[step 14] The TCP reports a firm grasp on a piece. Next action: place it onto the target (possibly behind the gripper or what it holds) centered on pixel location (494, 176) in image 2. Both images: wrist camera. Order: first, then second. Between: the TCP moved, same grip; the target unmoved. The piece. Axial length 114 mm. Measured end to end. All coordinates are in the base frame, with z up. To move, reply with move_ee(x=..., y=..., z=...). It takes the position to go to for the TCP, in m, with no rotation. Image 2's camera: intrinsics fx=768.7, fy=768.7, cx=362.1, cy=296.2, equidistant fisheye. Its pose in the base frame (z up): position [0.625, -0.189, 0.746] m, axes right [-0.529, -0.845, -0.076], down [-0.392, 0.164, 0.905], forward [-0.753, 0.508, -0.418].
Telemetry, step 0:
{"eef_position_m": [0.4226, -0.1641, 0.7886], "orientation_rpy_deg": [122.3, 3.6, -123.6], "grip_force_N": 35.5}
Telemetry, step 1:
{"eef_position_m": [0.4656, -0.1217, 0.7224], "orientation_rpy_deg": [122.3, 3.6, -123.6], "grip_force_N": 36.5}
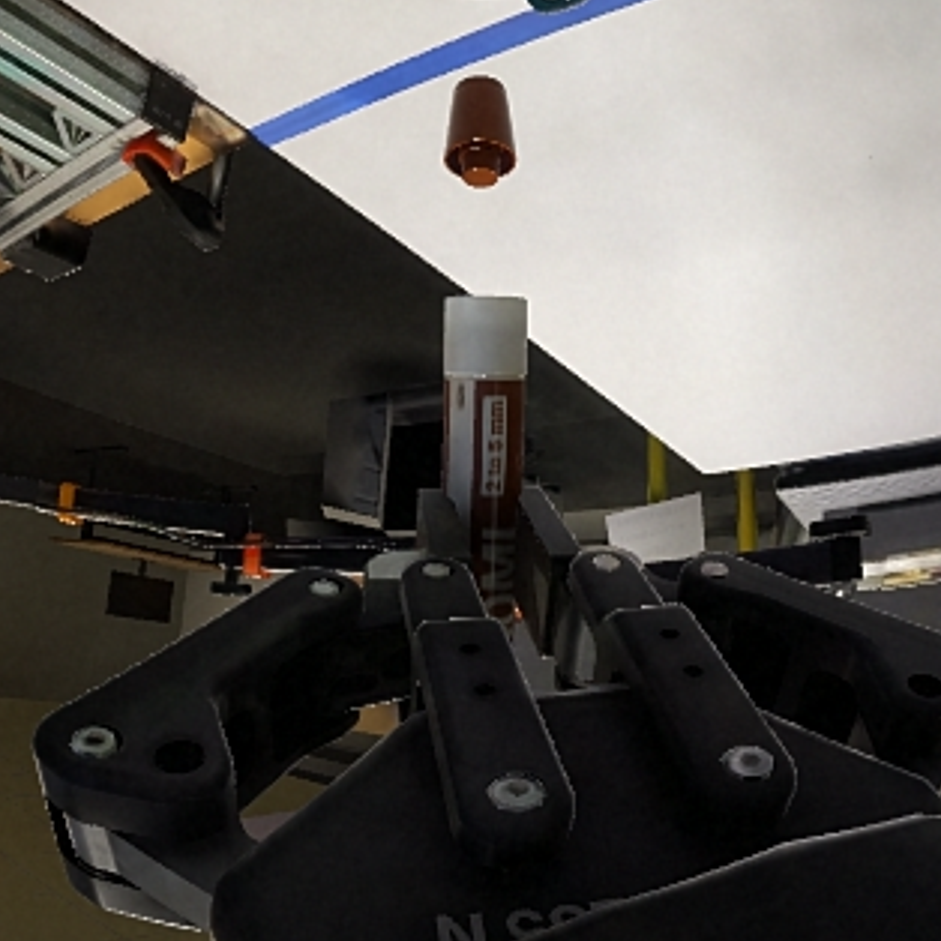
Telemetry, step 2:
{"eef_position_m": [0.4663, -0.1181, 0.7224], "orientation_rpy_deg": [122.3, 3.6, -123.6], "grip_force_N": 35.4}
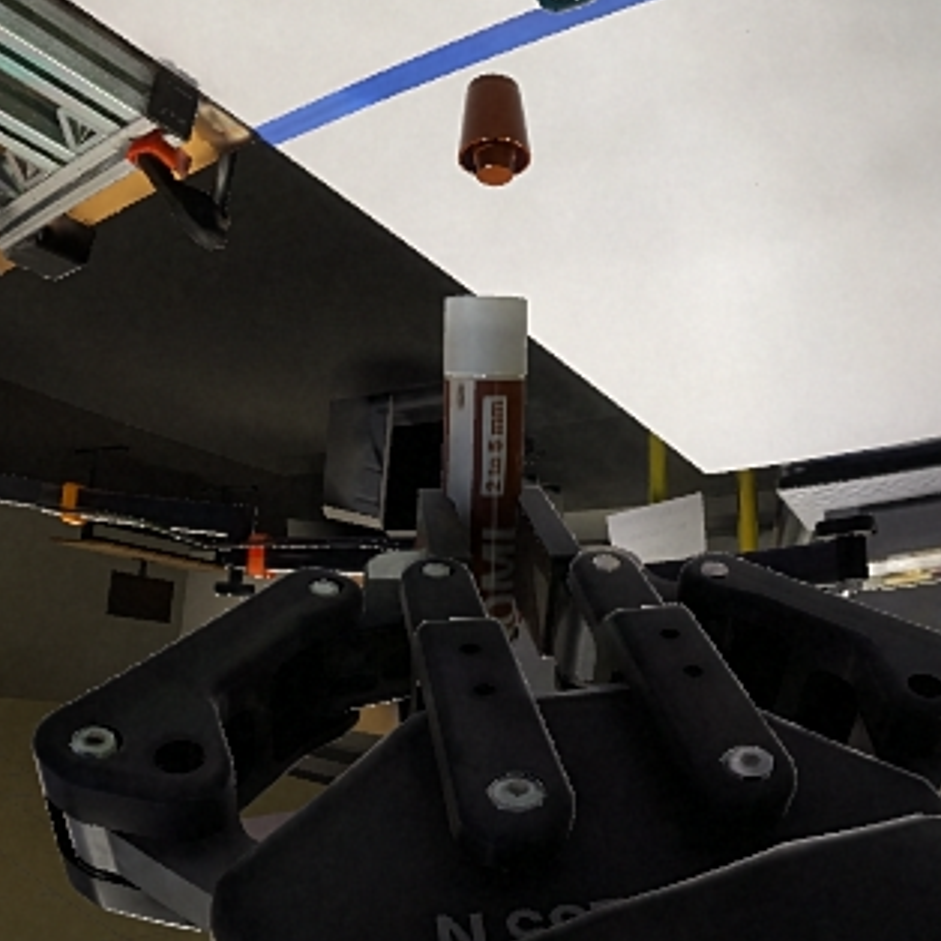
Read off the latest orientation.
[122.3, 3.6, -123.6]
